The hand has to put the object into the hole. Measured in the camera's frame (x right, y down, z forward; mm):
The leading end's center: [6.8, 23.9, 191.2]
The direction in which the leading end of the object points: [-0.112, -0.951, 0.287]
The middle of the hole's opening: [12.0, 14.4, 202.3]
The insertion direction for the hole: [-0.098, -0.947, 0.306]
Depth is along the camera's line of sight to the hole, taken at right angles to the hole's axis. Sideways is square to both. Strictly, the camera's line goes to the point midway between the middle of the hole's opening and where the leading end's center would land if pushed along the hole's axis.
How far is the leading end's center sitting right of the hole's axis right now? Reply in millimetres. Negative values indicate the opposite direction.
-5.9
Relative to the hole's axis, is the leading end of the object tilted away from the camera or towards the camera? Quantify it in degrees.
towards, 1 degree
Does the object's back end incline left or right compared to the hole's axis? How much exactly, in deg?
right, 1 degree
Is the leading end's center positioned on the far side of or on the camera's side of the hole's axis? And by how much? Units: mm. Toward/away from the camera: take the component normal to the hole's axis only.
camera's side, 8.1 mm
